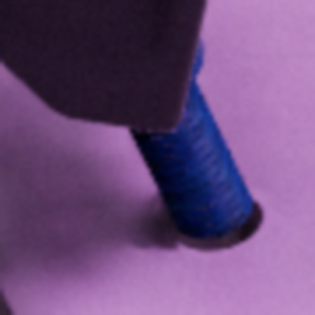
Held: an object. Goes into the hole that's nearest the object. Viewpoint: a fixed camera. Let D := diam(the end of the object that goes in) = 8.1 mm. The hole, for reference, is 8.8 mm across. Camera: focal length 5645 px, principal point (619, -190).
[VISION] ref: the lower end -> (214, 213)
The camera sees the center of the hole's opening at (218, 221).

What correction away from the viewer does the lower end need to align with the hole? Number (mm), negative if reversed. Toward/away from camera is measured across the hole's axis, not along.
-0.2
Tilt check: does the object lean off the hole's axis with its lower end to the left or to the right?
Right
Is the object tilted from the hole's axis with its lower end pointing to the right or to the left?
Right
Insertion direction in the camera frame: [0.14, 0.82, 0.56]
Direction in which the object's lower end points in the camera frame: [0.29, 0.74, 0.61]
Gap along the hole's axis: 0.9 mm
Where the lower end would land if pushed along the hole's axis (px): (216, 220)
